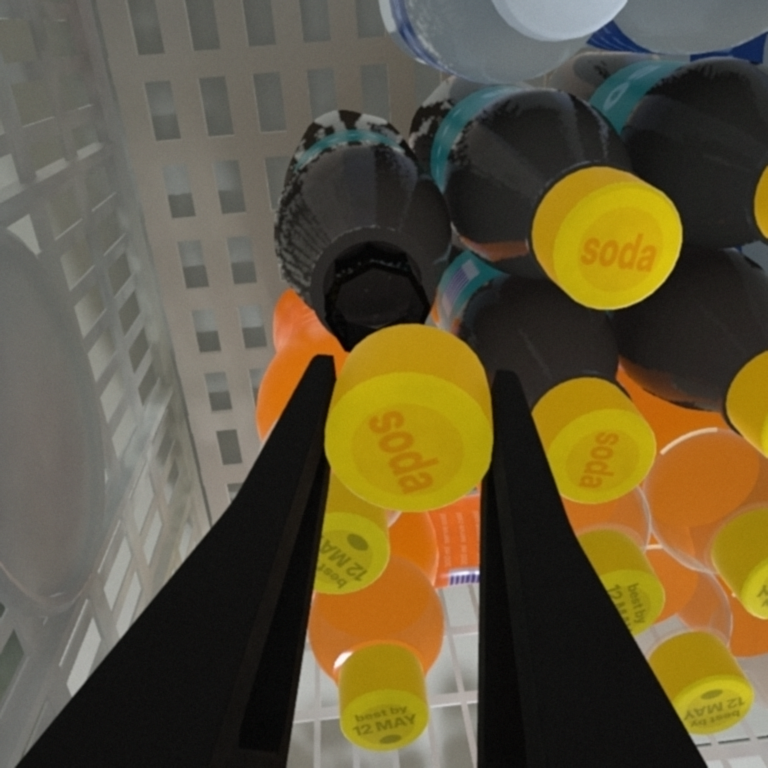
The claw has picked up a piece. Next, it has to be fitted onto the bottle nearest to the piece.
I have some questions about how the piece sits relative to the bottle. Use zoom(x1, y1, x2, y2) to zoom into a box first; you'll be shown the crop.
zoom(210, 200, 520, 510)
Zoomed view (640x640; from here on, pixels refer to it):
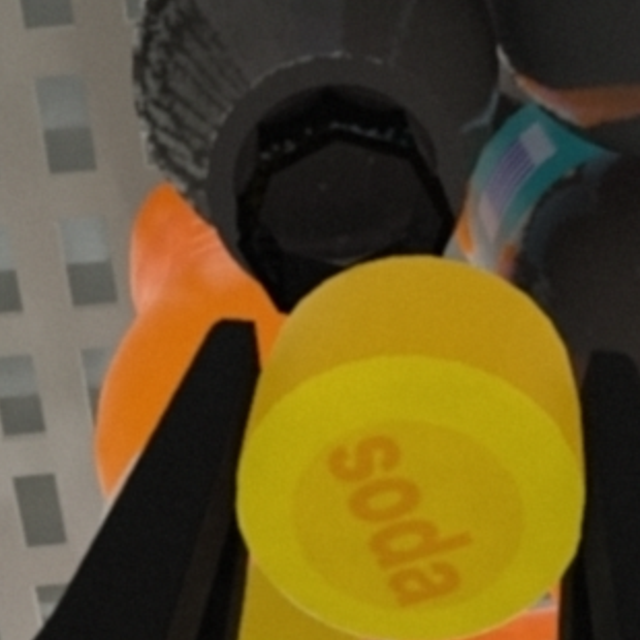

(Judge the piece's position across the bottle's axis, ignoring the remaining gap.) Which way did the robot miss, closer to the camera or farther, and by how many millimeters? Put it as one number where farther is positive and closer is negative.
+5.6 mm

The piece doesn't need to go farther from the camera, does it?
No, it doesn't.

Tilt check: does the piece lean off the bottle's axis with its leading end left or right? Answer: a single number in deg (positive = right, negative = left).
9.3

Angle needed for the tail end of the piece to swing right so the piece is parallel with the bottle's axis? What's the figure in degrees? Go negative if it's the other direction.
9.3

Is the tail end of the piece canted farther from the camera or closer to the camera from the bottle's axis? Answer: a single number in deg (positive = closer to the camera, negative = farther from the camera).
-0.8

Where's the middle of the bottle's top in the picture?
x=346, y=233

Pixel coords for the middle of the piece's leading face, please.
x=418, y=396

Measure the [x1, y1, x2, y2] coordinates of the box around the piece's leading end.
[264, 255, 573, 523]

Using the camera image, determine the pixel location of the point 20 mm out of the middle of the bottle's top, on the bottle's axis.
x=361, y=311

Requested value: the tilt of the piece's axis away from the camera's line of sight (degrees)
30.2 degrees

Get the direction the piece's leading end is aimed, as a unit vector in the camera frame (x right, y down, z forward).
[0.08, -0.49, 0.87]

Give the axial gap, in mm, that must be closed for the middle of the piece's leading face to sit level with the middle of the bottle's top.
28.3 mm

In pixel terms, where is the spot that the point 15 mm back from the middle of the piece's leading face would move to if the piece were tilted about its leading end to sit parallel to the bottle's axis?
x=439, y=482

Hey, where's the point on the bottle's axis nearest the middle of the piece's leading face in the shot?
x=368, y=349

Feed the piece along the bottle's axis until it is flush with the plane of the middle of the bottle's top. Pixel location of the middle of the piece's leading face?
x=388, y=274
